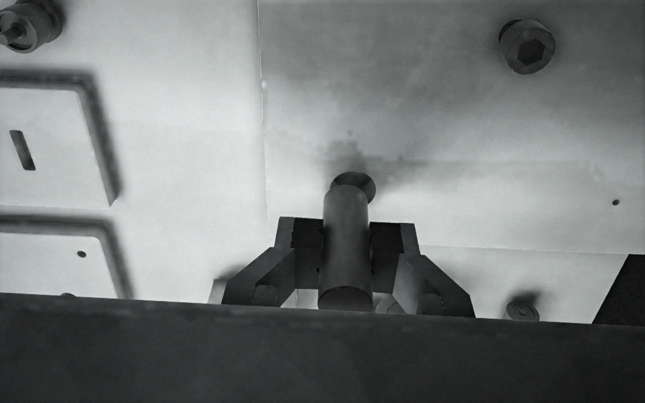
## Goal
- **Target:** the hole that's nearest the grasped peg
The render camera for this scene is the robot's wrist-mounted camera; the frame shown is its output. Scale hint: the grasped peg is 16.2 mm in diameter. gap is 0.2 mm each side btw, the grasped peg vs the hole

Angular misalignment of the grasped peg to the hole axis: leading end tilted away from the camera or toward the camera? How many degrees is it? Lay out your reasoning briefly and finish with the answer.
Leading end at (345, 201)
30 mm back along its center line: (345, 259)
If it were straight, that would be at (345, 256)
The difference has a component of 3.0 px away from the camera
At about 2.33 px/mm, that's 3.0 / 2.33 = 1.3 mm
Its back end leans asin(1.3 / 30) = 2° that way, so its leading end points toward the camera
=> Toward, 2 degrees
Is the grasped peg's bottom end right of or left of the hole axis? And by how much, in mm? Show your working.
Leading end at (345, 201), hole at (352, 190)
Gap along the axis ≈ 2.3 mm
Pushed straight in, it lands at (345, 197)
Its miss has a component of 7.7 px left
Scale that way ≈ 2.71 px/mm
Offset = 7.7 / 2.71 = 2.8 mm
=> Left, 2.8 mm
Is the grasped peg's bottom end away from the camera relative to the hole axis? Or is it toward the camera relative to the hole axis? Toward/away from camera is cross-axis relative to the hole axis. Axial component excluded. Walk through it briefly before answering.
Leading end at (345, 201), hole at (352, 190)
Gap along the axis ≈ 2.3 mm
Pushed straight in, it lands at (345, 197)
Its miss has a component of 7.1 px away from the camera
Scale that way ≈ 2.22 px/mm
Offset = 7.1 / 2.22 = 3.2 mm
=> Away
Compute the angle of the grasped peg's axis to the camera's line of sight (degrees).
38 degrees
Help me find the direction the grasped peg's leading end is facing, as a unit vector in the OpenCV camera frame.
[0.04, -0.62, 0.78]
